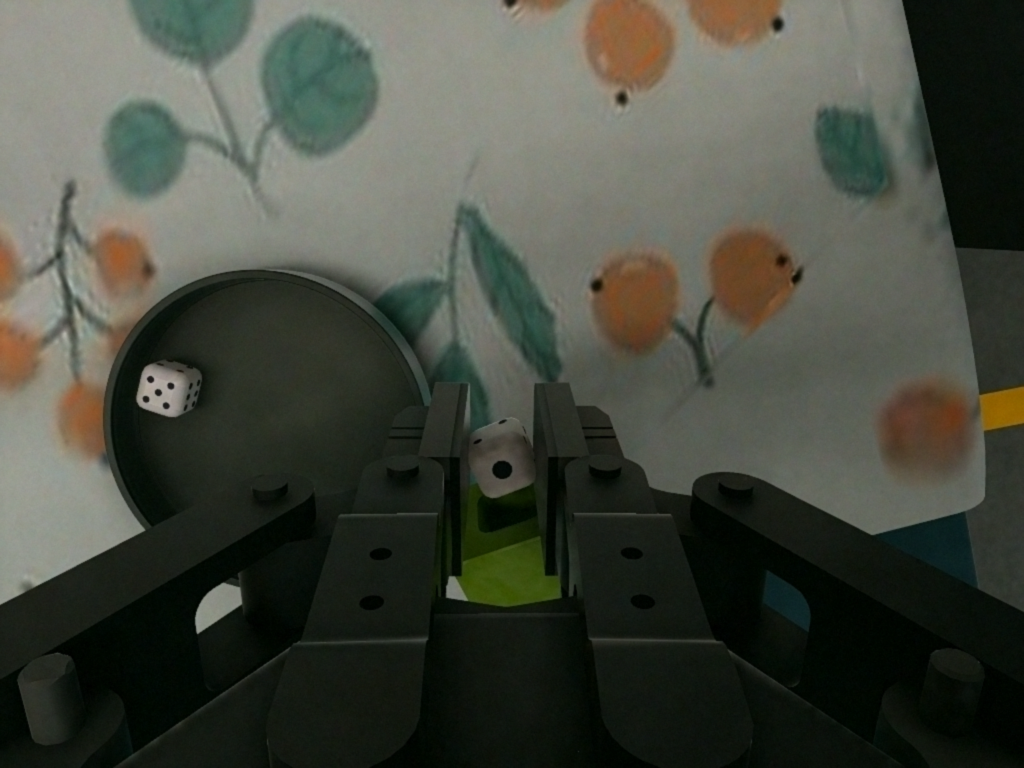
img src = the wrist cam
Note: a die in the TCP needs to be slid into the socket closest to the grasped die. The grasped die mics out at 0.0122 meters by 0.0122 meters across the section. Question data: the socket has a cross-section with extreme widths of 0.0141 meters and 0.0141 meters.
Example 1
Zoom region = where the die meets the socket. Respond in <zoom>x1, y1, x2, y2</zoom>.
<zoom>430, 400, 610, 580</zoom>
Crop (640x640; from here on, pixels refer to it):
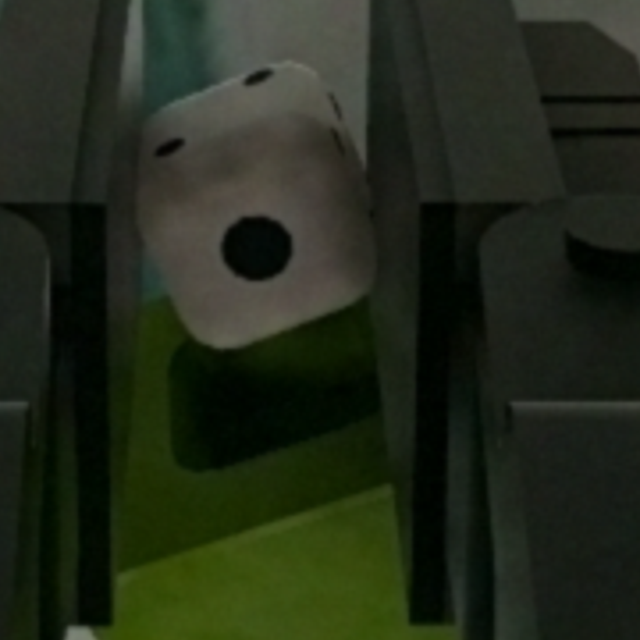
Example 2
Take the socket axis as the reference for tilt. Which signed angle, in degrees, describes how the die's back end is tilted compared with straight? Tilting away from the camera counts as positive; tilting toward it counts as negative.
+10°
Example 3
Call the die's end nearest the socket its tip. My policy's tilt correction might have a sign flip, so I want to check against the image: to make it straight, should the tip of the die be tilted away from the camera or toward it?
The tip should be tilted away from the camera.
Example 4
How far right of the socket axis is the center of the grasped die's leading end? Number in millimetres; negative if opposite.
+2.9
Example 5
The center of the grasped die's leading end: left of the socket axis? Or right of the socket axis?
right
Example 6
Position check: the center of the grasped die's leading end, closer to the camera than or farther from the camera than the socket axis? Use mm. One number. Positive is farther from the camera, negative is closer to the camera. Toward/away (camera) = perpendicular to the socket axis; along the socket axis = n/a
-2.8
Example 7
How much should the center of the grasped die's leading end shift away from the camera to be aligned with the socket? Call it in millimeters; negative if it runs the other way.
+2.8
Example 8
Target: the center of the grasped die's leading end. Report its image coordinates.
(297, 293)
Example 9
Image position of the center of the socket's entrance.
(279, 372)
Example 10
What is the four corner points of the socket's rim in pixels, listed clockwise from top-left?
(166, 340), (380, 266), (402, 407), (172, 485)
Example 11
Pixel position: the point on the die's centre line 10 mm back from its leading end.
(229, 145)
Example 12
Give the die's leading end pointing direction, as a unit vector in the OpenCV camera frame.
[0.39, 0.87, 0.30]
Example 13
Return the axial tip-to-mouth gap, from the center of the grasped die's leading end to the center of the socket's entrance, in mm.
6.4 mm
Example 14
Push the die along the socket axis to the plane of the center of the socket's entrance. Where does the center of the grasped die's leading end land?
(336, 376)
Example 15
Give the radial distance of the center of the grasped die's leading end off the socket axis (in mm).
4.1 mm
